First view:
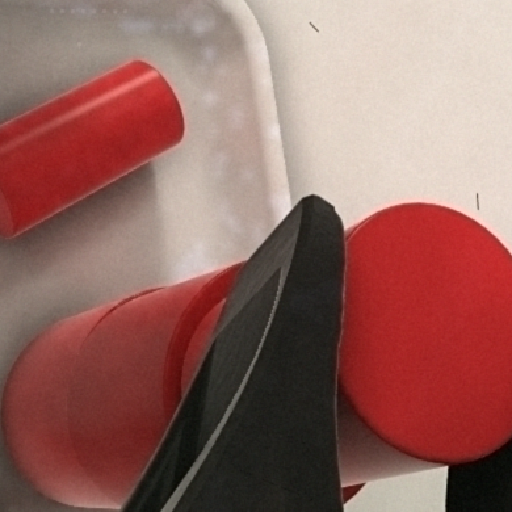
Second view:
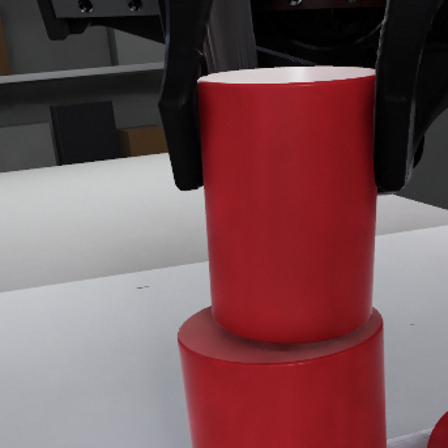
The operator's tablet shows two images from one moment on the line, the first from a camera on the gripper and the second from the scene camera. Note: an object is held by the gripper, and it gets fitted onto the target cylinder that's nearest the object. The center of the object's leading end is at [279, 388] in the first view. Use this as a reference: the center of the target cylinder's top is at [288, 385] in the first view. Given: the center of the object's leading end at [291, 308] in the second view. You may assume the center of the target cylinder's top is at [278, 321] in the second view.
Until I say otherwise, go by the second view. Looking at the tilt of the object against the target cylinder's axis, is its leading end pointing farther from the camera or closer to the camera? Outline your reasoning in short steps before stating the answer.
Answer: If it were straight, the object would be seen about 71° from end-on
It's seen about 66° from end-on
Its rear end leans 71 - 66 = 5° closer to the camera, so its leading end points farther from the camera
Answer: farther
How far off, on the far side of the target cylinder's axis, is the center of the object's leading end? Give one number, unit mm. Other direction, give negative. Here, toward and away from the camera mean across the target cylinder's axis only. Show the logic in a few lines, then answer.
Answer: The second view: leading end at [291, 308], target cylinder at [278, 321]
The first view: leading end at [279, 388], target cylinder at [288, 385]
Let g be the gap along the axis, d the offset away from the second view's camera, and s the offset to the right in the second view
s ≈ 2.9 mm
In the second view it looks 2.8 mm out along the axis: 0.94 g + 0.35 d = 2.8
In the first view it looks 0.2 mm across the axis (down is positive): 0.95 d - 0.32 s = 0.2
Solving: g = 2.5 mm, d = 1.2 mm
Answer: 1.2
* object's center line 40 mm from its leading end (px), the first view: [405, 340]
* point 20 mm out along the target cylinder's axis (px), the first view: [350, 376]
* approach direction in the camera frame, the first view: [-0.54, 0.24, 0.80]
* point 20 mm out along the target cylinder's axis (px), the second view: [271, 233]
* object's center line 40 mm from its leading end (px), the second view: [289, 122]
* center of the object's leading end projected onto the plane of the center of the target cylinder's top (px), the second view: [291, 319]
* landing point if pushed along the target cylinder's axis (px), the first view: [272, 389]
